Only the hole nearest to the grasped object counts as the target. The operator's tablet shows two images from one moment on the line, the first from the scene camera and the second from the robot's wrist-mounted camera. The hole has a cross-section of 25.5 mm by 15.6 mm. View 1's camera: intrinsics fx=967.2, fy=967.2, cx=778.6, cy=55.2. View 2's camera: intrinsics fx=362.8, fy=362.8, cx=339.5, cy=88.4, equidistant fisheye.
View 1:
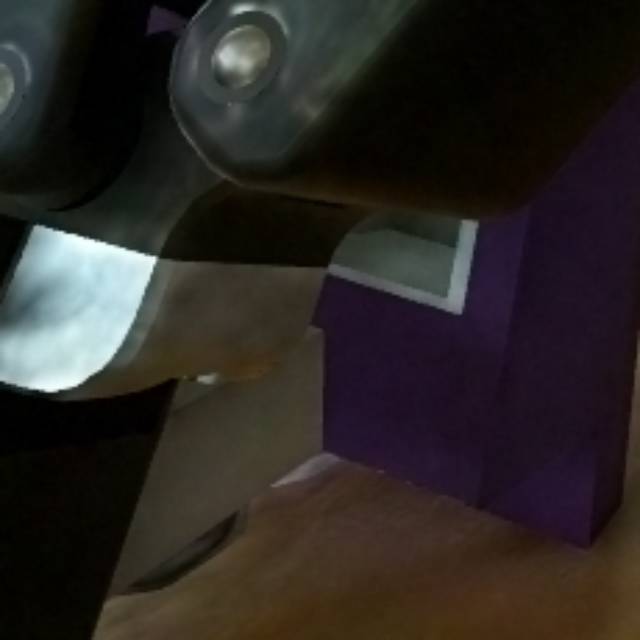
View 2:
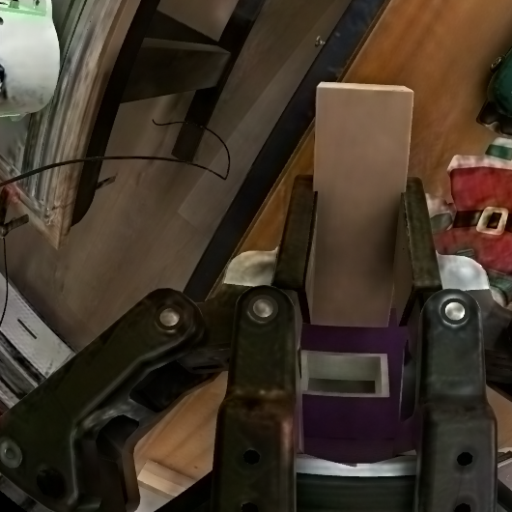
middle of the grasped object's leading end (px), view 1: (237, 360)
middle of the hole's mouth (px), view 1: (375, 214)
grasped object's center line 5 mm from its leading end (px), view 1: (198, 381)
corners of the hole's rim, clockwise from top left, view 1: (307, 134), (469, 177), (447, 298), (287, 249)
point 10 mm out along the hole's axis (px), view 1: (318, 225)
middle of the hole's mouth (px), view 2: (343, 373)
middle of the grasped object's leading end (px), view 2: (349, 312)
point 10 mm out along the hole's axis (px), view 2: (344, 360)
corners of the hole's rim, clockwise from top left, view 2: (307, 353), (380, 356), (382, 393), (302, 390)
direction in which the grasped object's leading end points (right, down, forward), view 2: [-0.05, 0.99, 0.10]
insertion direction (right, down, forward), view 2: [-0.03, 0.96, 0.28]
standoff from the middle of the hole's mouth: 18 mm
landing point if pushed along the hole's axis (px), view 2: (346, 341)
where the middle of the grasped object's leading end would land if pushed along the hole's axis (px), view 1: (352, 322)

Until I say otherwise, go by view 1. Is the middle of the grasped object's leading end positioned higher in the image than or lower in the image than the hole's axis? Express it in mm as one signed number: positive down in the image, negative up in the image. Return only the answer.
13

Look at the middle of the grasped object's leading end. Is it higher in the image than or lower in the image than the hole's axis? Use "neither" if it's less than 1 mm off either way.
lower

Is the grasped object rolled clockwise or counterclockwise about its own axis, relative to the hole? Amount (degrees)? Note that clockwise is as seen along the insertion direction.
1 deg counterclockwise

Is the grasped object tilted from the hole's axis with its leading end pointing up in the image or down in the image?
up

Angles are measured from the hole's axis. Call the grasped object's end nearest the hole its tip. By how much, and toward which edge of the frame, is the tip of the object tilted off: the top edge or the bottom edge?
9° toward the top edge

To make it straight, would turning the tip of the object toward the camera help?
No

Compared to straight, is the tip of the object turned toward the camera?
Yes

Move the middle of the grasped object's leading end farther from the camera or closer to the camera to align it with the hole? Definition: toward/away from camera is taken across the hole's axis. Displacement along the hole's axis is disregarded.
closer

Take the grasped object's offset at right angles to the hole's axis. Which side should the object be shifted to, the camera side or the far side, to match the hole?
The camera side, 7 mm.

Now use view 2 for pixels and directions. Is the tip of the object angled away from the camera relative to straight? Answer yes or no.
no
